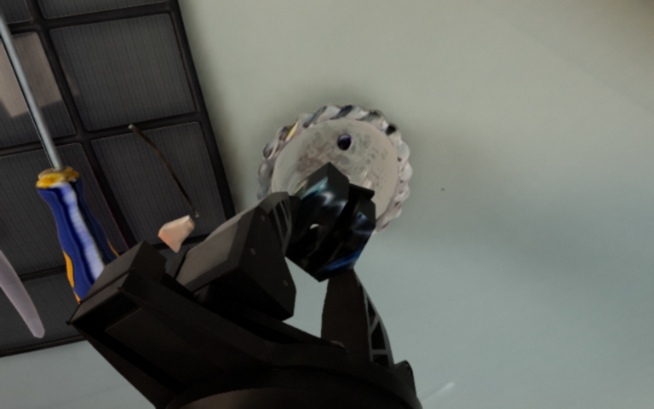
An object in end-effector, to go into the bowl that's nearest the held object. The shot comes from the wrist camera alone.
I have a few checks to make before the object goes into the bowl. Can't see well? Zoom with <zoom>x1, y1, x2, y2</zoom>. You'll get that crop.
<zoom>200, 70, 490, 360</zoom>
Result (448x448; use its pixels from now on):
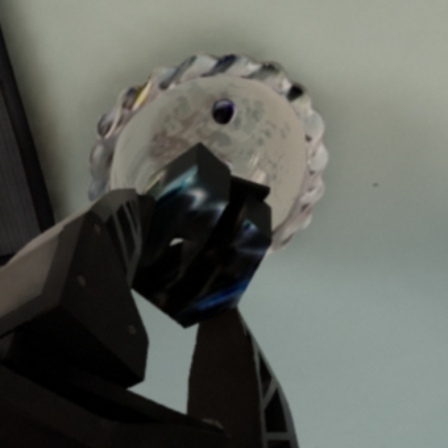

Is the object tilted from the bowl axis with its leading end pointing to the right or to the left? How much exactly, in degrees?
Right, 16°

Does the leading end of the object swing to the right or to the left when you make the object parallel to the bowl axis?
Left

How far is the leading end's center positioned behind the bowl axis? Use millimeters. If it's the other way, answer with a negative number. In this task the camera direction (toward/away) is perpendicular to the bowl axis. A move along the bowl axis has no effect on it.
1

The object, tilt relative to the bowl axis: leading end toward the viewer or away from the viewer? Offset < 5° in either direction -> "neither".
neither

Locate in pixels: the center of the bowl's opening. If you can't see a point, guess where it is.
(211, 176)

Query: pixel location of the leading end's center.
(196, 225)

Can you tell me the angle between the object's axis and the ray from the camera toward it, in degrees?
37°

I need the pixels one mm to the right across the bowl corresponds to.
2.7

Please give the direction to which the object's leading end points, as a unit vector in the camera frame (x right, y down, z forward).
[0.09, -0.57, 0.82]

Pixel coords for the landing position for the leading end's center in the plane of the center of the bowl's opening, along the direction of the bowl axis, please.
(184, 189)

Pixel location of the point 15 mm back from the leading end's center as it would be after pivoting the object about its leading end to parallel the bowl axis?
(204, 247)
